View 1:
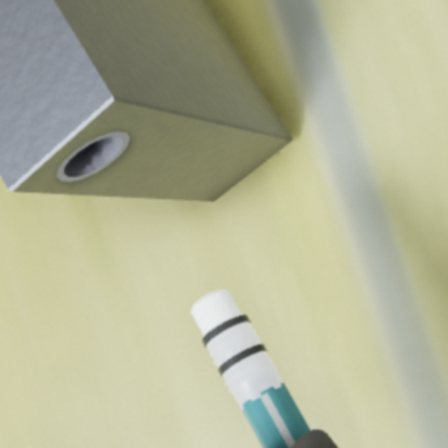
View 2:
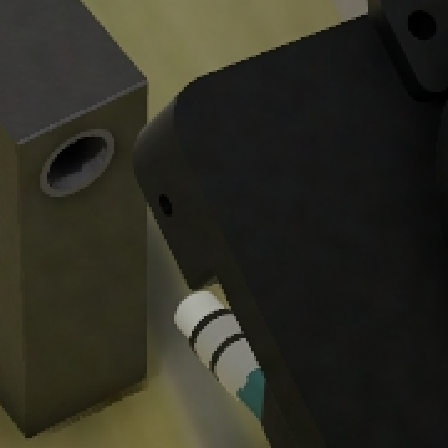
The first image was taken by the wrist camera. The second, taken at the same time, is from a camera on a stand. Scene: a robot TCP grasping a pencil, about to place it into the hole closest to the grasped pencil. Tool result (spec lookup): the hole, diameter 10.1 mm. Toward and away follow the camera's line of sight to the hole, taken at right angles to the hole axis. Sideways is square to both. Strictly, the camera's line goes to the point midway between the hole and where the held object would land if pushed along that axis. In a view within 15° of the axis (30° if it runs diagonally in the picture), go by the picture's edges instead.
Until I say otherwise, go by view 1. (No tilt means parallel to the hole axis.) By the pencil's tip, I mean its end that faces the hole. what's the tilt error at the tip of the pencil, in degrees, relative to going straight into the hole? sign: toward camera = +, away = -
-4°
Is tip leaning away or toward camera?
away
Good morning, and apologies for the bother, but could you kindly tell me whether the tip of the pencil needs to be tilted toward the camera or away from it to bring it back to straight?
Toward
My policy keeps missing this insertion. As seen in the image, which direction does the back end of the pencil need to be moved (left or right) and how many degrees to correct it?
Right, 2 degrees
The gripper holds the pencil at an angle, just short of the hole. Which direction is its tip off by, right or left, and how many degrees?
Right, 2 degrees
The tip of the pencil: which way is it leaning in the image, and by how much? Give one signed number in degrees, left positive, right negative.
-2°
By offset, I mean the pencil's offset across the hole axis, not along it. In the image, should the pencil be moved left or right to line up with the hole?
Left
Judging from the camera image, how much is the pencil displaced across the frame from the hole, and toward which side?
3.7 mm toward the right
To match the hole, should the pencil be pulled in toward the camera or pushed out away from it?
Pulled in
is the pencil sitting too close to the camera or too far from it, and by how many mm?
too far from the camera, 3.8 mm
